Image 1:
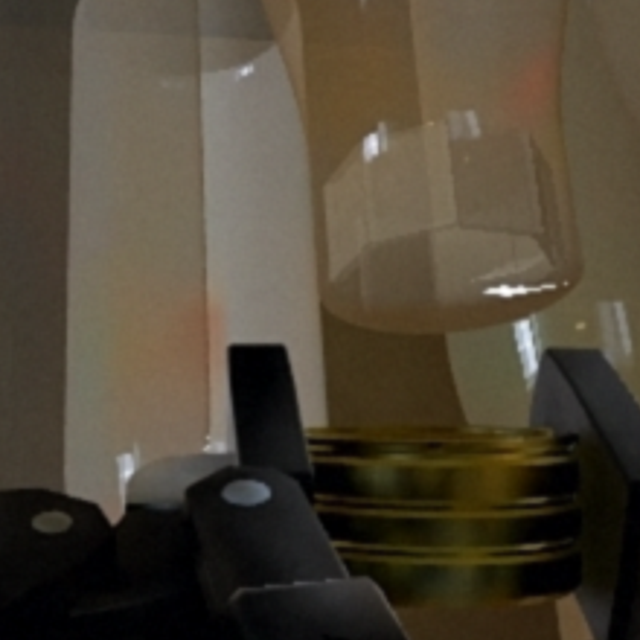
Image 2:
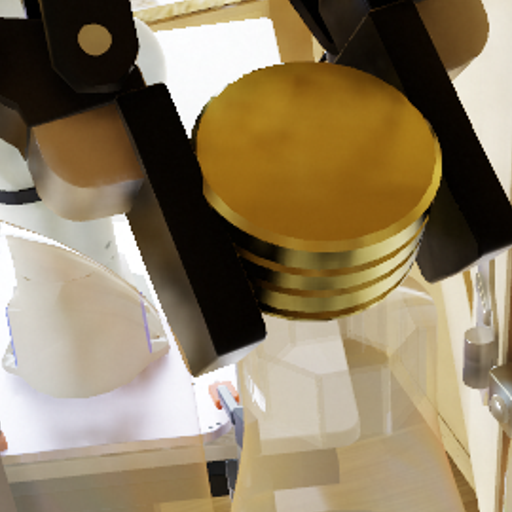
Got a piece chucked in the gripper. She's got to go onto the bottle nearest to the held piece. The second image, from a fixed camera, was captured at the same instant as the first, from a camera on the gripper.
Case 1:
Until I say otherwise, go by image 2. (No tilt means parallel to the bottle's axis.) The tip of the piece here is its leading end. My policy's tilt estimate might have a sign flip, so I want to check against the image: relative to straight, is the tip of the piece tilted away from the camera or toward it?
The tip is tilted away from the camera.
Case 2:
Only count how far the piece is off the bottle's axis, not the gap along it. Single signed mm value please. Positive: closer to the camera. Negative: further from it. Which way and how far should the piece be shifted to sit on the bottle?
-2
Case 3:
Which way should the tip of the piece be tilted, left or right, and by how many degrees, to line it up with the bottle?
Right, 8.6 degrees
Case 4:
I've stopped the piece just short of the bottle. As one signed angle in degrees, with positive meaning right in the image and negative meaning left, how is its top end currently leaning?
8.6°
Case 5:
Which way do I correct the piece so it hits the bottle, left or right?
right
